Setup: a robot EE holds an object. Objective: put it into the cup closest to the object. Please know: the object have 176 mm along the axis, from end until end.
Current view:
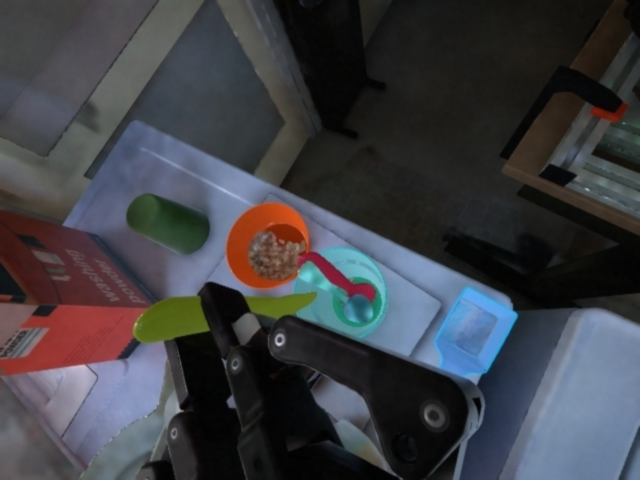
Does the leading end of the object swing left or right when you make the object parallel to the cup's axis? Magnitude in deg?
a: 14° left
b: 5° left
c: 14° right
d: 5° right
b
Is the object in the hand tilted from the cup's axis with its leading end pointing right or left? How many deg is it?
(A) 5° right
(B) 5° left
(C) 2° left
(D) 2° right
A
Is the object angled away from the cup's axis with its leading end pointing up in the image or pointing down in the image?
up
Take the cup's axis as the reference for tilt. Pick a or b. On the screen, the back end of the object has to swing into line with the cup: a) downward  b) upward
b
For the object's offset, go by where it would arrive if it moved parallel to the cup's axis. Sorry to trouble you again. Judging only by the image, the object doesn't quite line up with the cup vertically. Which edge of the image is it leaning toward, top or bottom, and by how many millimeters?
Bottom, 5.4 mm
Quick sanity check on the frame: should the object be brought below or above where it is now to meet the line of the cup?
Above
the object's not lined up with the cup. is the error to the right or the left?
to the left
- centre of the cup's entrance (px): [338, 293]
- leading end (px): [314, 299]
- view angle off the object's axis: 20°
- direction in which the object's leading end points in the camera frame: [0.33, 0.15, 0.93]
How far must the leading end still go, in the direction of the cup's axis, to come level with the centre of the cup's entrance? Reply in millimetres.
Can't tell exactly when looking along the axis: roughly 0 to 19 mm. A look from the side would settle it.
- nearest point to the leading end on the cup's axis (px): [336, 293]
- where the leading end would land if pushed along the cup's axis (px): [316, 300]
